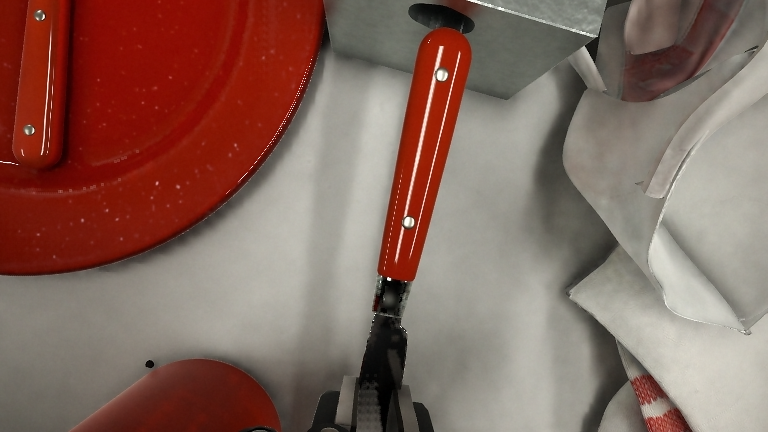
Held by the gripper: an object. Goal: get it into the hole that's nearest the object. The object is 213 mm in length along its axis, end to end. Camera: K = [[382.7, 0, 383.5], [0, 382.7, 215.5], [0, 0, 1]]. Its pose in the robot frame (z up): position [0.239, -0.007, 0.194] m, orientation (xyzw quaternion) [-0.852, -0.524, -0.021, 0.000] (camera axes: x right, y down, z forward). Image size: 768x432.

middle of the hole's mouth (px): [441, 19]
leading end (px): [450, 29]
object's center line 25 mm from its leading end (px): [433, 102]
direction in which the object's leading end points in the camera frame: [0.21, -0.97, -0.10]
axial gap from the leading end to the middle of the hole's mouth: 0.3 cm

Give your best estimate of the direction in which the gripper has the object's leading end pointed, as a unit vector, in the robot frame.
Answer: [-0.77, 0.63, 0.08]

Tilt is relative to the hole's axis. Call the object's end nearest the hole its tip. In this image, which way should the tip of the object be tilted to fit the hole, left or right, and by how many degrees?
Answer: Right, 2 degrees

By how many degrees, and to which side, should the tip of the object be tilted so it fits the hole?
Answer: 2° to the right

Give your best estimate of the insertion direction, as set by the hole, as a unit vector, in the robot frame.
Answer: [-0.76, 0.65, 0.00]

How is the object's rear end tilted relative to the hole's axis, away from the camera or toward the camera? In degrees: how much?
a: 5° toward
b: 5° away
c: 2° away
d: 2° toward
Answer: b
